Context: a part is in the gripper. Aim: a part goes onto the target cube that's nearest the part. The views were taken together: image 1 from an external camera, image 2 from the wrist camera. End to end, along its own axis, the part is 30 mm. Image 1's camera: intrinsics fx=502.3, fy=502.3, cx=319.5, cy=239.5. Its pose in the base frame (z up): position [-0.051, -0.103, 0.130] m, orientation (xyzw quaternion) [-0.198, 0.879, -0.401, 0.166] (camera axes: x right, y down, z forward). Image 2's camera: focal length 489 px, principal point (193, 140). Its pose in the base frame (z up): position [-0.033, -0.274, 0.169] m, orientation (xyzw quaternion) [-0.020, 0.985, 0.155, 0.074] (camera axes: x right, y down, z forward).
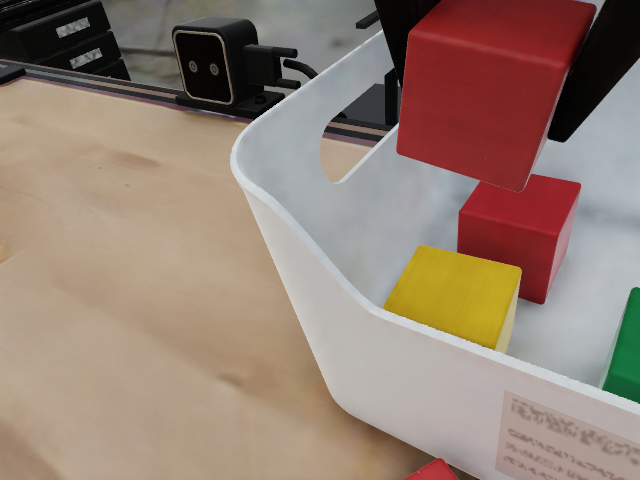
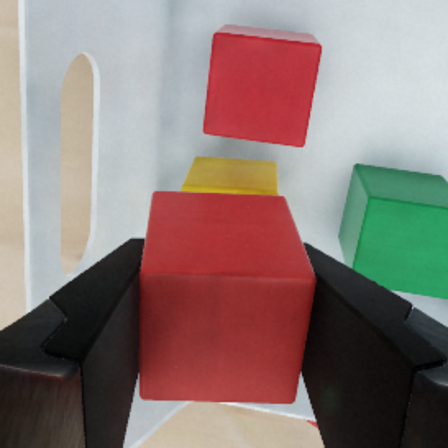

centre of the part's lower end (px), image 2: (215, 247)
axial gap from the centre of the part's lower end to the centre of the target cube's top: 36.2 mm
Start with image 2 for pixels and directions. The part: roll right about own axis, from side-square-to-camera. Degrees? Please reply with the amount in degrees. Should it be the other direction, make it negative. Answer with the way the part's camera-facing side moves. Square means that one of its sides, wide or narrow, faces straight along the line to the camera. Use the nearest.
8
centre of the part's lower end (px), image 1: (476, 140)
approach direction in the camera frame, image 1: [0.13, 0.77, 0.62]
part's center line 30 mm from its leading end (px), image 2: (223, 343)
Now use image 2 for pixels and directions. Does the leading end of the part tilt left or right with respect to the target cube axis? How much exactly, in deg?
left, 10°
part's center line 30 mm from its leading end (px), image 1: (506, 16)
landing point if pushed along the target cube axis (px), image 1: (468, 252)
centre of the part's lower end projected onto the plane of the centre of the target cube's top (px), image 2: (228, 187)
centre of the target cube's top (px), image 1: (452, 288)
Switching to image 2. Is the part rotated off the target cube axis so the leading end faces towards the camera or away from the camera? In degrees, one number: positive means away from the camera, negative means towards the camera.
-3
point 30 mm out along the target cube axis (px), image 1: (456, 196)
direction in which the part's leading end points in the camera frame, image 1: [0.02, 0.68, 0.73]
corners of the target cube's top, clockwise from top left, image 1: (418, 241), (523, 265), (495, 347), (377, 311)
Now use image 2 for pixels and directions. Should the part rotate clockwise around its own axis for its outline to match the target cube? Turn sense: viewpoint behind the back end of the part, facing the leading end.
no
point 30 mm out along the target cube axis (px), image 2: (216, 289)
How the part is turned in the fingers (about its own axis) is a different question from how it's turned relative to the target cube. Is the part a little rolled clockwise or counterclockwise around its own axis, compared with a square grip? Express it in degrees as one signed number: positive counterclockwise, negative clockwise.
-1
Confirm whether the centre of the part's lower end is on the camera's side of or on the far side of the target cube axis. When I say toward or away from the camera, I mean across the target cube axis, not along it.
camera's side
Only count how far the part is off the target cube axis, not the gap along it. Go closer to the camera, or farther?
Farther.
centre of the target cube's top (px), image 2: (227, 233)
